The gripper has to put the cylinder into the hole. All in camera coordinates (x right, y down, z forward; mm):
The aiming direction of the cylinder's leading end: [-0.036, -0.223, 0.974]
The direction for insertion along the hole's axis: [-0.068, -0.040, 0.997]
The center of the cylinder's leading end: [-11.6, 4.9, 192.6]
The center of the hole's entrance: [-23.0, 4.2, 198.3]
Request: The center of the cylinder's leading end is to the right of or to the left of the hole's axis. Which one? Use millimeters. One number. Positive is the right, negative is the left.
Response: +11.0

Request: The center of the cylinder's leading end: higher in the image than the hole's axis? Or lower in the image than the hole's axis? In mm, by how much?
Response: Lower, 0.5 mm

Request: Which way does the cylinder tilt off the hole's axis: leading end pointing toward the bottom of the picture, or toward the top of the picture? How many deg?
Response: Up, 10.6°

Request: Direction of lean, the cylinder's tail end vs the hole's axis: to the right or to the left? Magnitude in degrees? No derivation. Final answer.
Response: Left, 1.7°
